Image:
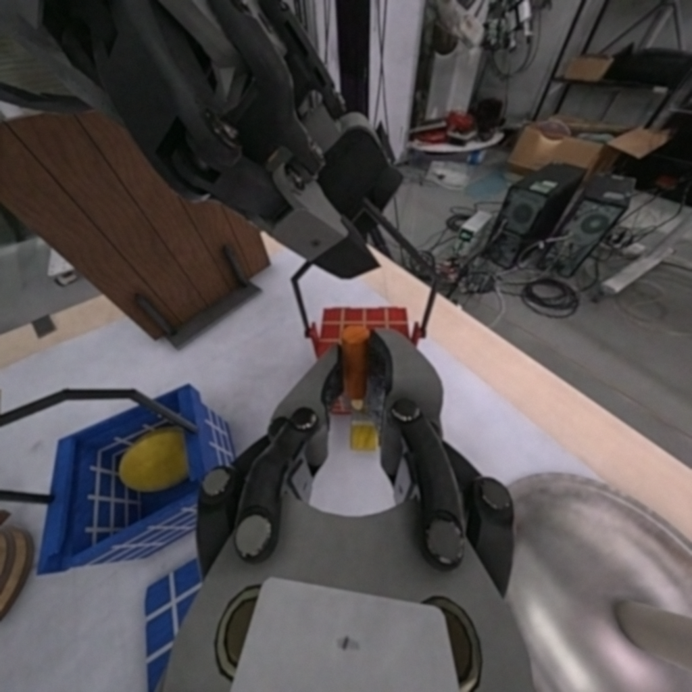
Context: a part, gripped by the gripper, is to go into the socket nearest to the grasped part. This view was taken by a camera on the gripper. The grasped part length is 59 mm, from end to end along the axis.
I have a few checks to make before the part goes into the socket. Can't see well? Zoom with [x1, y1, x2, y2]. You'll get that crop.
[300, 360, 400, 460]
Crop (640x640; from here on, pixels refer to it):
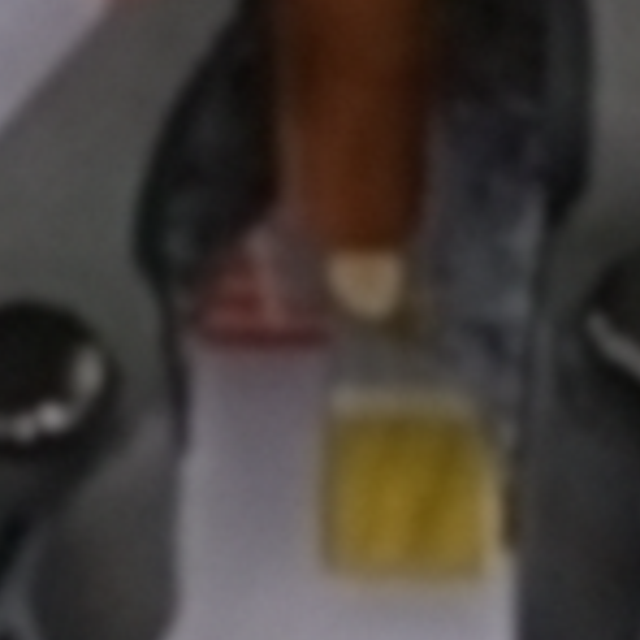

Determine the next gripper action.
Swing the part's upper end 11.5° toward the camera, pivoting on its lower end. Shift the part 4 mm right and 6 mm away from the camera. Then slide it straight in.

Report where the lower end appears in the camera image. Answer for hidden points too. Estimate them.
(365, 297)

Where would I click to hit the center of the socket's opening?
(408, 311)

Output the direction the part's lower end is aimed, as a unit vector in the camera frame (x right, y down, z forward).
[0.05, 0.74, 0.67]

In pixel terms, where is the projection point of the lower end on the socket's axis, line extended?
(408, 234)

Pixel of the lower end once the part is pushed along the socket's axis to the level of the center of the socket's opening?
(369, 370)

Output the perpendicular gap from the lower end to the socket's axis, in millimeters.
8 mm
